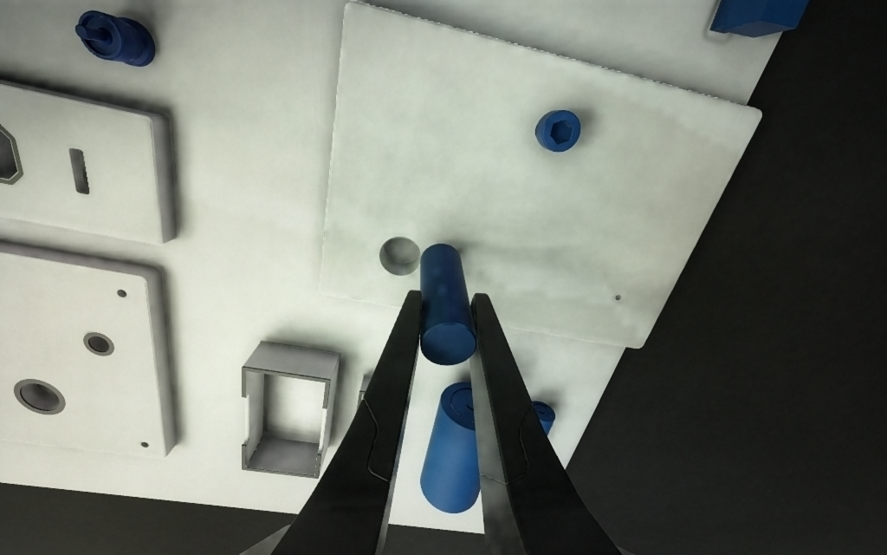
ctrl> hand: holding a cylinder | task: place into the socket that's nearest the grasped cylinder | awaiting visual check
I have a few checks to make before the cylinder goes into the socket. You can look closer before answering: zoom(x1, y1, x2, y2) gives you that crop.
zoom(340, 180, 550, 390)
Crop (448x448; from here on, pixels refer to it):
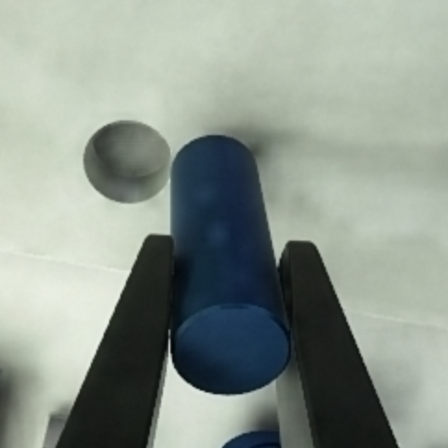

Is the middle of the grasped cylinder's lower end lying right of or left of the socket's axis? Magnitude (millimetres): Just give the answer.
Right, 16 mm

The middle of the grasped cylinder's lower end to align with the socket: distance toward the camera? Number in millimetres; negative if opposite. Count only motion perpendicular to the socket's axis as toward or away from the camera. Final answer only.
-2

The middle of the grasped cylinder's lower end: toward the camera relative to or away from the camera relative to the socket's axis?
Toward

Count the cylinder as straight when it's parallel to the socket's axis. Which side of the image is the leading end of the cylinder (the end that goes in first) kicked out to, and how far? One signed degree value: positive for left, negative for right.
2°

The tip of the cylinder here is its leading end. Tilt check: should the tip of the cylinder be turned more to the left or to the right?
right

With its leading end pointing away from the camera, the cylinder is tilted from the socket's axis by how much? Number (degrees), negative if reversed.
-7

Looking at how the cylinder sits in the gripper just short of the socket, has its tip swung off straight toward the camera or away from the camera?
Its tip has swung 7° toward the camera.
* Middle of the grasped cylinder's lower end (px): (214, 172)
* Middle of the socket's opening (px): (128, 162)
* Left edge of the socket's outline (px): (83, 159)
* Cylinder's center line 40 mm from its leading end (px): (227, 309)
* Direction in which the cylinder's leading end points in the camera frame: [-0.05, -0.52, 0.85]
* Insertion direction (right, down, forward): [-0.03, -0.41, 0.91]
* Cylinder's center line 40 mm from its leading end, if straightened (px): (221, 279)
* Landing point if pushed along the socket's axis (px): (213, 161)
